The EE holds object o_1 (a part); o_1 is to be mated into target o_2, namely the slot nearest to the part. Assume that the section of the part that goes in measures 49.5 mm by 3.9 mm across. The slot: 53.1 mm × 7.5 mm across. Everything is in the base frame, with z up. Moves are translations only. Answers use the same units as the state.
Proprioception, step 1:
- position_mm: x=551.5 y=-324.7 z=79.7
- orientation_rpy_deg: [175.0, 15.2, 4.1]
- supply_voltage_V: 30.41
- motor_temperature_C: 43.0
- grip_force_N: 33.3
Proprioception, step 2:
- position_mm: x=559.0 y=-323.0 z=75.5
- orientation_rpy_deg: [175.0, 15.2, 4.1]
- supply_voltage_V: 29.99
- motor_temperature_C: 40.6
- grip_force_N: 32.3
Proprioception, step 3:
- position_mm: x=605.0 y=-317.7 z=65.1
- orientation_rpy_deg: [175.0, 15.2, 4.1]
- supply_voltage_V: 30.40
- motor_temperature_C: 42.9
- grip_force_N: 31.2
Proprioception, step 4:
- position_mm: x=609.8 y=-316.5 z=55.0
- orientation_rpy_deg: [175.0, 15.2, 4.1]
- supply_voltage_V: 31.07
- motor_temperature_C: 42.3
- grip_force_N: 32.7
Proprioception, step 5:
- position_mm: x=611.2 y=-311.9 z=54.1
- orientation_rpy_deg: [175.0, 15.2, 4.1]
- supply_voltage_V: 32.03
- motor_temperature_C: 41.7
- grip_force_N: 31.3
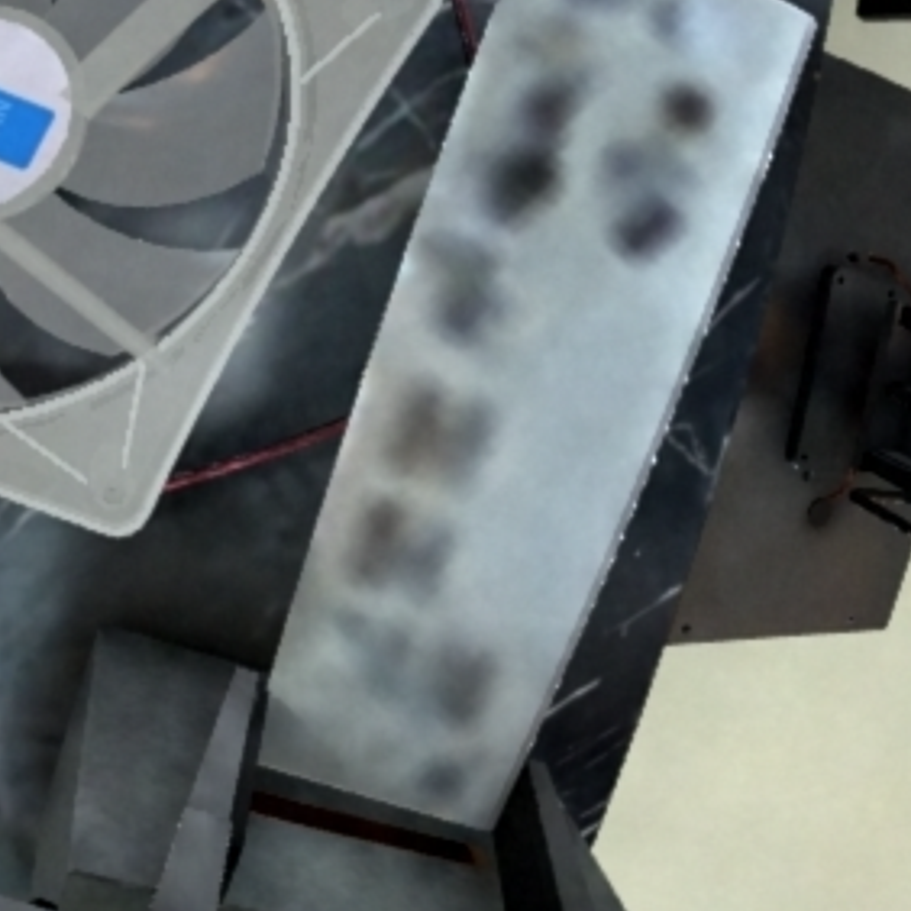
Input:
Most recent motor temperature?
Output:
41.7 C
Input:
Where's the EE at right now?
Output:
x=611.2 y=-311.9 z=54.1
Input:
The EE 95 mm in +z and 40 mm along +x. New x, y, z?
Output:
x=651.2 y=-311.9 z=149.1
